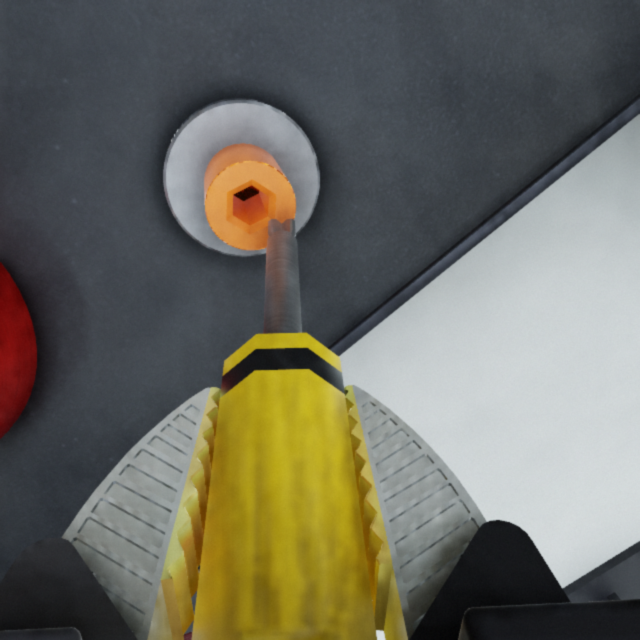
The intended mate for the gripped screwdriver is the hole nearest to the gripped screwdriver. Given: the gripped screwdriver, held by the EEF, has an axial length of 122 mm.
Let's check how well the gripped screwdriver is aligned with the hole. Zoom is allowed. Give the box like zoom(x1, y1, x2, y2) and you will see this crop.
zoom(220, 150, 370, 300)
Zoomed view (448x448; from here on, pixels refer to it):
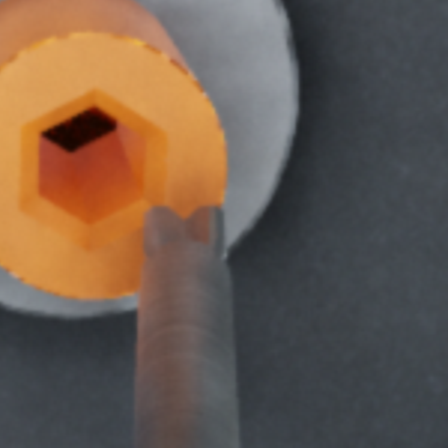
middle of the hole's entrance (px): (93, 171)
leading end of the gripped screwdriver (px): (184, 231)
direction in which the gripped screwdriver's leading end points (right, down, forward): [-0.06, -0.62, 0.78]
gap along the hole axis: 4.2 mm
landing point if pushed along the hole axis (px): (179, 219)

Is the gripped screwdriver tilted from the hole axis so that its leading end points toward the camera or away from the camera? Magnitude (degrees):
8 deg toward

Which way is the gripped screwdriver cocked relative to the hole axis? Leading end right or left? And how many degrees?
11 deg right

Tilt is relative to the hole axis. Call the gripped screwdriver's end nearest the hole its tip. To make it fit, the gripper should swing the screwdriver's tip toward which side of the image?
Left

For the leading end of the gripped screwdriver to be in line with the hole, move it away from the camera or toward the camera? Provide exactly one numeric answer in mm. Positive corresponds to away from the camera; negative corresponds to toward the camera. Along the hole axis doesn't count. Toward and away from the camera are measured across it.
-7.9

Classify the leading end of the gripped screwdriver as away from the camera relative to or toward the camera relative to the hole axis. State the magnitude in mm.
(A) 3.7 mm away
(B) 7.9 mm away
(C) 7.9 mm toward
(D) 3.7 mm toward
B

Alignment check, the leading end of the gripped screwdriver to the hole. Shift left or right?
left

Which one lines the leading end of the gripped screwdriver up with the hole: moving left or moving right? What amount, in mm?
6.6 mm left
